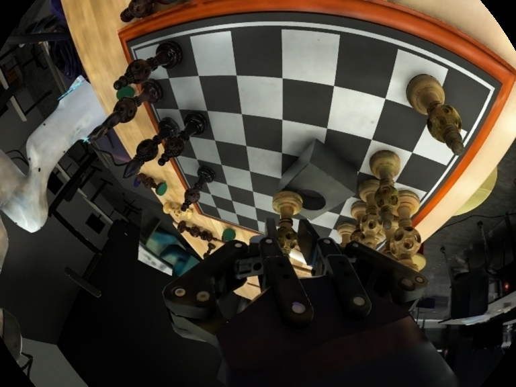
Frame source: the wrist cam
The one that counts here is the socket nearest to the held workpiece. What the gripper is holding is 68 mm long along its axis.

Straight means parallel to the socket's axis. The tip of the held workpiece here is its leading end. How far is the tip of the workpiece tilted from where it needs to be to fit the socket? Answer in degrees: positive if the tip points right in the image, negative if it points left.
-13.3°

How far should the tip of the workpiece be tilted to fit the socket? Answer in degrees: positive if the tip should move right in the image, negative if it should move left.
+13.3°

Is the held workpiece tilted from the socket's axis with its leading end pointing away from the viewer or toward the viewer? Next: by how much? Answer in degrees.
3.9° away

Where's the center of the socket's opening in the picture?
(309, 200)

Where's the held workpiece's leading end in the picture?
(287, 199)

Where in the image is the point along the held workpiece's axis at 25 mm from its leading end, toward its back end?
(286, 222)

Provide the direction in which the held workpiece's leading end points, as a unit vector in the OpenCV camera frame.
[0.14, -0.77, 0.63]

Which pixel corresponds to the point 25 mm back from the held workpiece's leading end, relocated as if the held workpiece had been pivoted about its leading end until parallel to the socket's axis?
(279, 221)

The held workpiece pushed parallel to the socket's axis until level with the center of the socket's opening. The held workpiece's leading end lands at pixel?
(289, 194)

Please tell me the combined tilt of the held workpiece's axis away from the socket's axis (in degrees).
13.9
